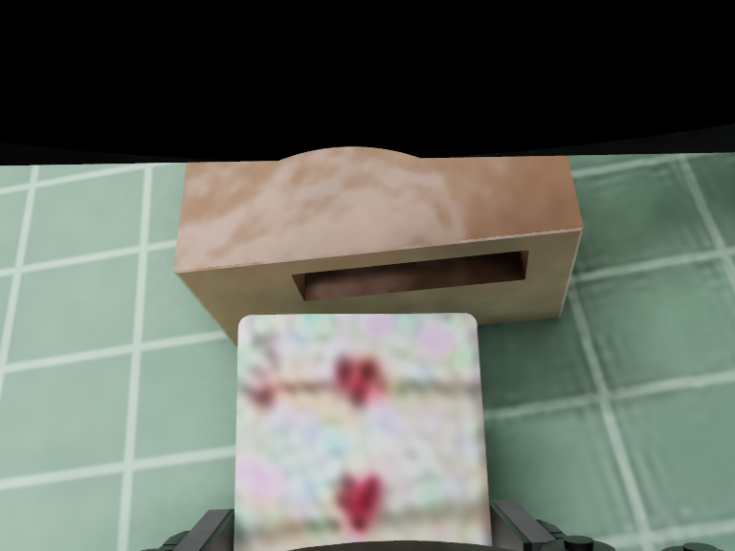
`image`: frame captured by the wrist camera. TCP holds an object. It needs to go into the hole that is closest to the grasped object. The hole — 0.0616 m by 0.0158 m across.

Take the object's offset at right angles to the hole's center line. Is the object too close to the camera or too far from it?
Too close

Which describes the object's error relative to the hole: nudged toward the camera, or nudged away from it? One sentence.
It's nudged toward the camera.

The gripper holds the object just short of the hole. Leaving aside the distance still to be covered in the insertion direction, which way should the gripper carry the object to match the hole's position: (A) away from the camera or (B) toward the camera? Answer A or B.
A

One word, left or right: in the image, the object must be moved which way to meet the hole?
right

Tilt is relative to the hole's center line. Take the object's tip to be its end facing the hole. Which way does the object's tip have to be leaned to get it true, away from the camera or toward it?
Away

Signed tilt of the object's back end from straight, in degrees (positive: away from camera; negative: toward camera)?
+14.9°
